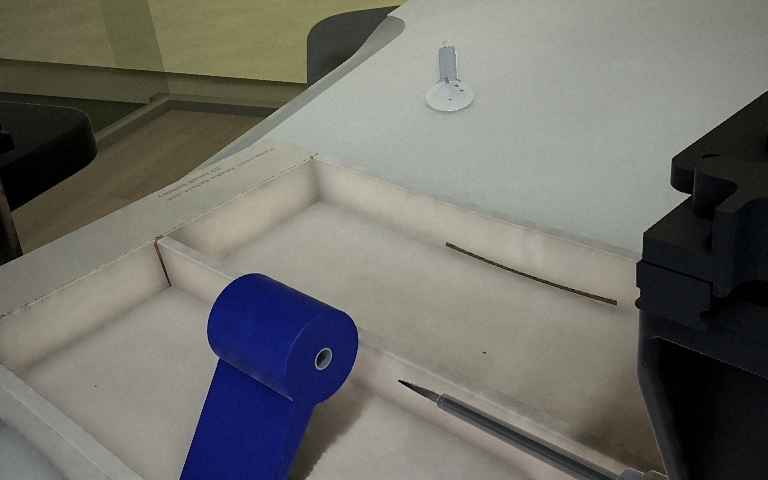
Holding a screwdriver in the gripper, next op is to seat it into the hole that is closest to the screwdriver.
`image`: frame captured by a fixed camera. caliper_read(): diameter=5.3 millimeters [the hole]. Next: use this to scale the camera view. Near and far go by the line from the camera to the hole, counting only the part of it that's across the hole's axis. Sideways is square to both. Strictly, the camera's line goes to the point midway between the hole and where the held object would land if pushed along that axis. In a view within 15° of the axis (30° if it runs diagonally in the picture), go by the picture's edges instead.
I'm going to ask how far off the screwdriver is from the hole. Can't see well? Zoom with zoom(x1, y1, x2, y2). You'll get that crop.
zoom(300, 250, 530, 480)
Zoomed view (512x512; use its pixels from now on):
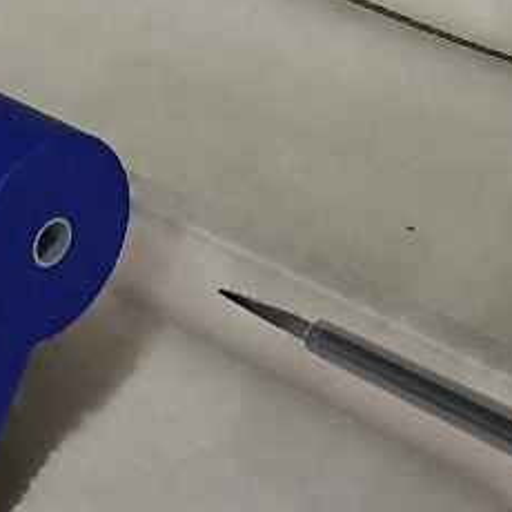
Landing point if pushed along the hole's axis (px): (108, 231)
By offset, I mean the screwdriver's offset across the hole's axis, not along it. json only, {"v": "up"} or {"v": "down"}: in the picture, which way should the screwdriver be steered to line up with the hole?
{"v": "down"}
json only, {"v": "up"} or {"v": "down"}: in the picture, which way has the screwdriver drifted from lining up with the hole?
{"v": "up"}
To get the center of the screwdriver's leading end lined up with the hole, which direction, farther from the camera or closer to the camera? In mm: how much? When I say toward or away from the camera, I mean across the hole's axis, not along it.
9 mm closer
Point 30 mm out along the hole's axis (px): (235, 339)
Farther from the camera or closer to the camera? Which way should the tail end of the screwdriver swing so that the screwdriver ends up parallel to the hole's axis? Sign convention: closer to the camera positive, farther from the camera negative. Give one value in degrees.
-4
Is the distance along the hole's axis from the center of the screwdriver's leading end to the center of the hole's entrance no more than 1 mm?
No
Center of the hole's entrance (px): (52, 242)
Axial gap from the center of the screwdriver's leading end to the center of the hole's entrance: 20 mm
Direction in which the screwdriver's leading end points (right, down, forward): [-0.70, -0.24, 0.68]
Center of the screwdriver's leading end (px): (225, 291)
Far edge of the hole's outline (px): (64, 248)
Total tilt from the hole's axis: 4°
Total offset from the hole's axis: 10 mm
